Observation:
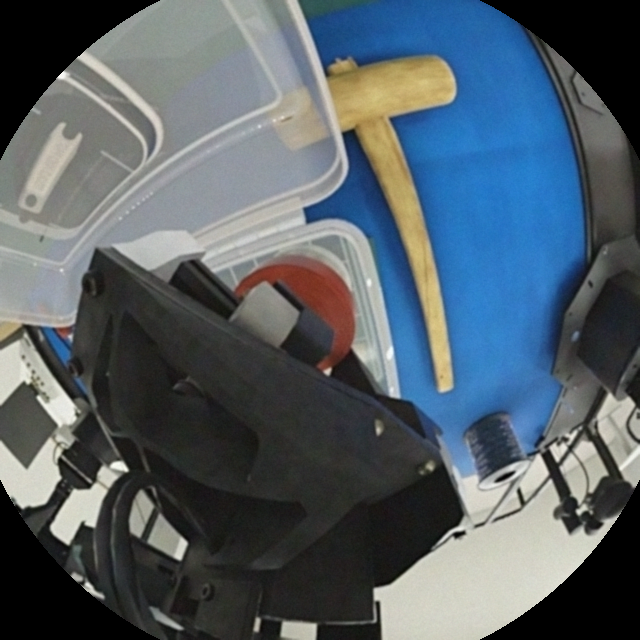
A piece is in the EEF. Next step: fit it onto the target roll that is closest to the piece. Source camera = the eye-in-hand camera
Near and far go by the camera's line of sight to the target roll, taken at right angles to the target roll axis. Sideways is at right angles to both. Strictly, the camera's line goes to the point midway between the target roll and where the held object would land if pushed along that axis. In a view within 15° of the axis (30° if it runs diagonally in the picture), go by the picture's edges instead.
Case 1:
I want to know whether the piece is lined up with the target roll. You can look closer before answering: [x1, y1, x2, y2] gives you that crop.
[210, 150, 450, 390]
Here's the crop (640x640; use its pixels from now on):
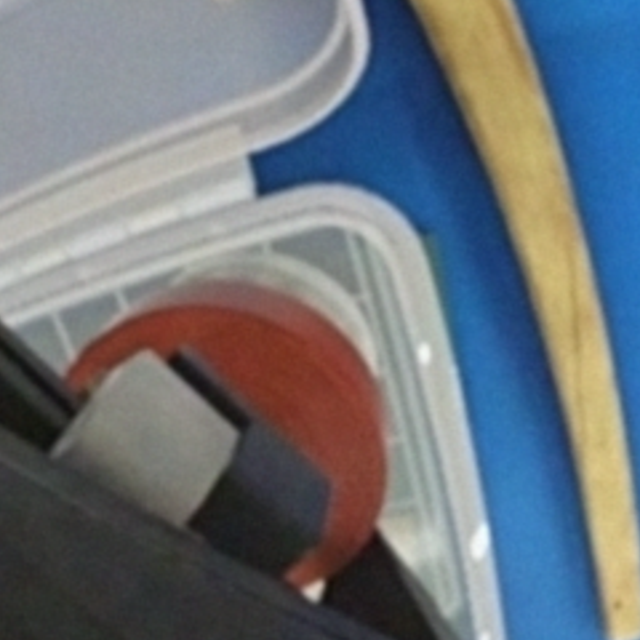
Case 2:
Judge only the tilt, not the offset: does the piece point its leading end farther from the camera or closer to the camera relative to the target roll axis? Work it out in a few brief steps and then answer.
If it were straight, the piece would be seen about 29° from end-on
It's seen about 33° from end-on
Its rear end leans 33 - 29 = 4° farther from the camera, so its leading end points closer to the camera
Answer: Closer
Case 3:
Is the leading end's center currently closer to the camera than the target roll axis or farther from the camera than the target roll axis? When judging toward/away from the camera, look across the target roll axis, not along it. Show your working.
Leading end at (228, 431), target roll at (246, 391)
Gap along the axis ≈ 35.5 mm
Pushed straight on, it lands at (252, 372)
Its miss has a component of 19.7 px closer to the camera
Scale that way ≈ 3.26 px/mm
Offset = 19.7 / 3.26 = 6.0 mm
Answer: Closer
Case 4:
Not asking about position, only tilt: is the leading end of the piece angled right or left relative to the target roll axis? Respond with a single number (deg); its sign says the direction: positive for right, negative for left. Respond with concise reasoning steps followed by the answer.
Leading end at (228, 431)
10 mm back along its center line: (218, 454)
If it were straight, that would be at (219, 452)
The difference has a component of 0.4 px left
At about 4.64 px/mm, that's 0.4 / 4.64 = 0.1 mm
Its rear end leans asin(0.1 / 10) = 1° that way, so its leading end points right
Answer: 1
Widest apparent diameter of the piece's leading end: 314 px
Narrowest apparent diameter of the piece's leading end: 267 px
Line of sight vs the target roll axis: 26 degrees
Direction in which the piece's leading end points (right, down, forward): [0.13, -0.52, 0.84]
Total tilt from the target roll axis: 3 degrees
